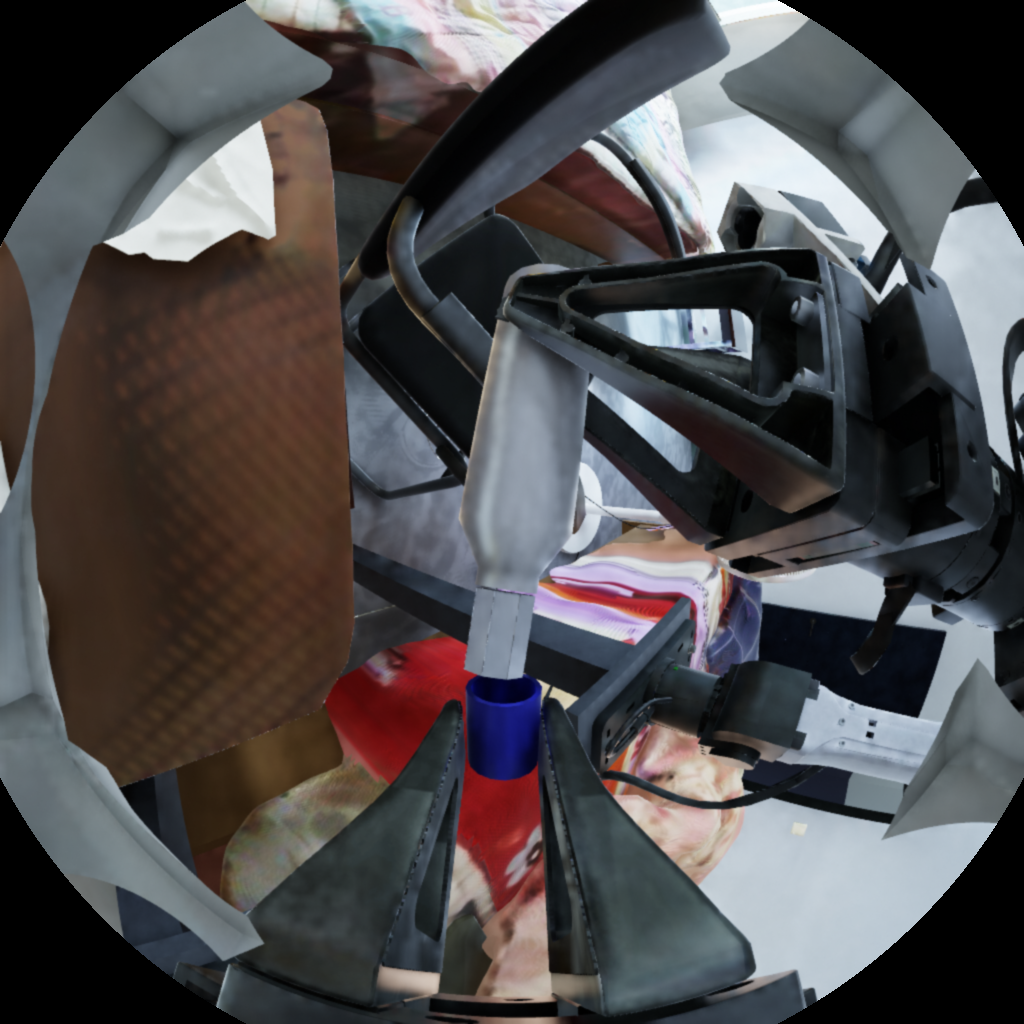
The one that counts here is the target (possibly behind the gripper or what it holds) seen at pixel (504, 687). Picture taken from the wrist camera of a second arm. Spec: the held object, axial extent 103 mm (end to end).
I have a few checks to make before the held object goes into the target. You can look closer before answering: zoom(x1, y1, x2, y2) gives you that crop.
zoom(290, 440, 630, 780)
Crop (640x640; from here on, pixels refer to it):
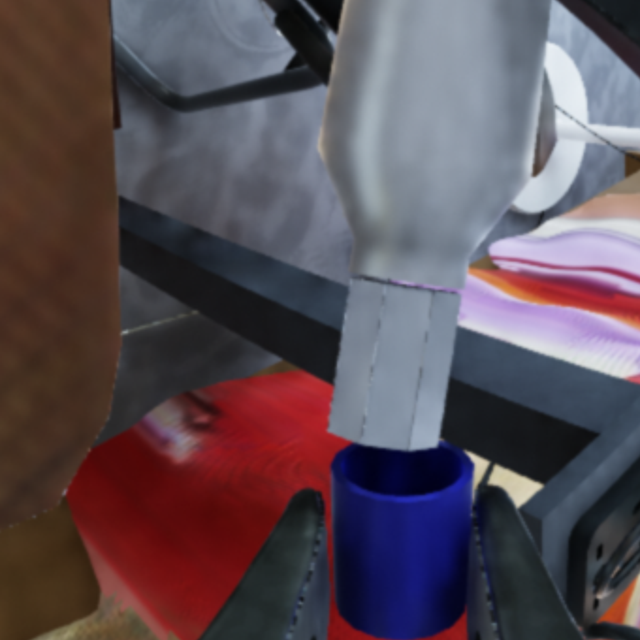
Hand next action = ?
Tilt the held object's rear end 8.1° left and 13.2° towards the camera, pivoting on its leading end. Shift the held object 2.6 mm right and 2.8 mm away from the camera. Then slide it straight in.
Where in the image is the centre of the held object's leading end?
[381, 435]
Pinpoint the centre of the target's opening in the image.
[403, 465]
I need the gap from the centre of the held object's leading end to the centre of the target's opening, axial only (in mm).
5.8
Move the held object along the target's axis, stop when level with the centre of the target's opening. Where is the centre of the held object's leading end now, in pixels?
[381, 476]
